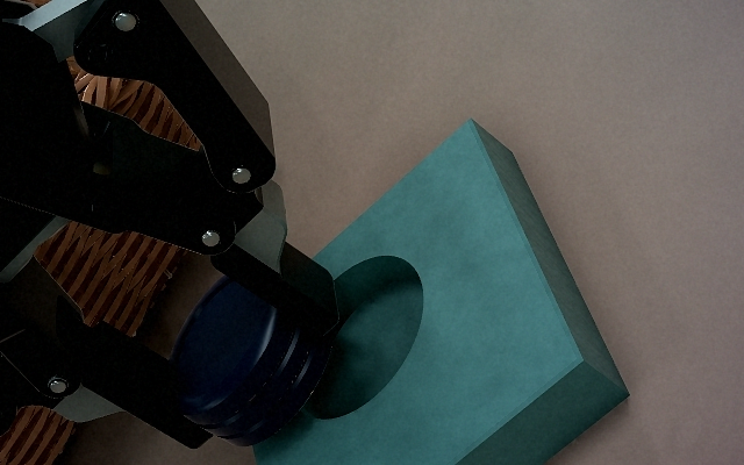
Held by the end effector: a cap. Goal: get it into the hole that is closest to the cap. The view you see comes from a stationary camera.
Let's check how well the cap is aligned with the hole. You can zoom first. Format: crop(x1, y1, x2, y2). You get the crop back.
crop(110, 45, 530, 465)
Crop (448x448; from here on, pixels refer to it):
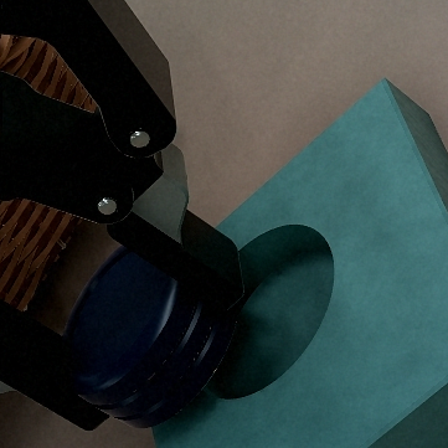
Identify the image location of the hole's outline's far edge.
(212, 281)
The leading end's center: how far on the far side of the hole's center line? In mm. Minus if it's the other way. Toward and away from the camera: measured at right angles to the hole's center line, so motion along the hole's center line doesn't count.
15.0
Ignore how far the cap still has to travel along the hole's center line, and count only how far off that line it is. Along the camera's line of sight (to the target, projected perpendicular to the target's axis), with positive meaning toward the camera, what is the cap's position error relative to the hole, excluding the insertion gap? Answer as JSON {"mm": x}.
{"mm": -15.0}
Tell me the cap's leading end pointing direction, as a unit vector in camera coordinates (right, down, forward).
[0.71, 0.50, 0.49]
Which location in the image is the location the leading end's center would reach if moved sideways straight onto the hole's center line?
(248, 302)
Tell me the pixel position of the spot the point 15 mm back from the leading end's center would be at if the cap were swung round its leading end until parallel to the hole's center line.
(134, 318)
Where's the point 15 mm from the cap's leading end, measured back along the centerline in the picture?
(131, 317)
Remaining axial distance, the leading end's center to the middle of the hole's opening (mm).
3.9 mm
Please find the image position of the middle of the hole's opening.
(259, 310)
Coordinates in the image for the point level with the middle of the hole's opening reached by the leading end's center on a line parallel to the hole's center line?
(188, 353)
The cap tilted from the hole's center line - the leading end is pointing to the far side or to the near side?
near side
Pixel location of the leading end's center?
(177, 346)
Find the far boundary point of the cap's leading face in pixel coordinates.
(142, 320)
